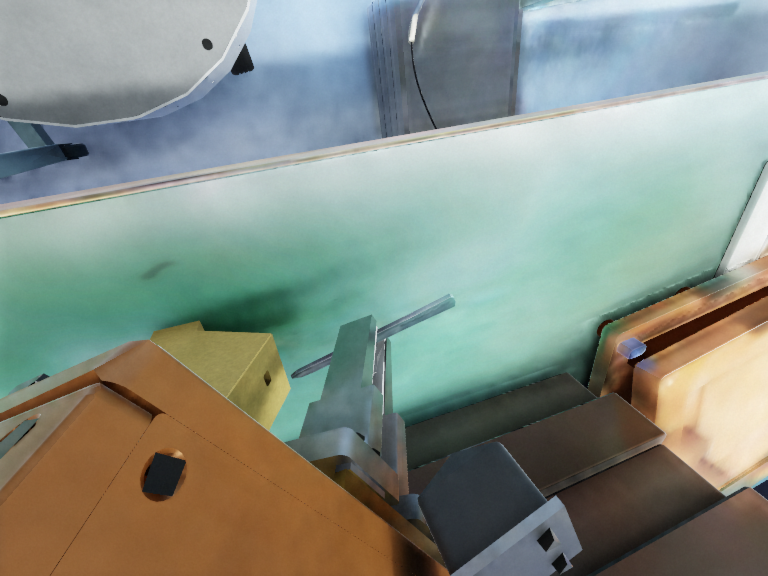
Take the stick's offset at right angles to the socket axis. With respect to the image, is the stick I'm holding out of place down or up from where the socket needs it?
up

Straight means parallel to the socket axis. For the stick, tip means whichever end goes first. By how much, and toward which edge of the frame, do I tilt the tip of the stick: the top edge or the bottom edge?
26.4° toward the top edge

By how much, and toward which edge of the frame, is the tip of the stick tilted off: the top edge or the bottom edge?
26.4° toward the bottom edge

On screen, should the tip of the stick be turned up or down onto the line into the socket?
up

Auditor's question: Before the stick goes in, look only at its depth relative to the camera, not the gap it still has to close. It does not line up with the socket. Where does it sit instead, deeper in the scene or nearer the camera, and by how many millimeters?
Deeper in the scene, 7.0 mm

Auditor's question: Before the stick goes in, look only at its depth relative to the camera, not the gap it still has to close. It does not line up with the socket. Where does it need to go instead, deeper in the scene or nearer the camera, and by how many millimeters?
Nearer the camera, 7.0 mm
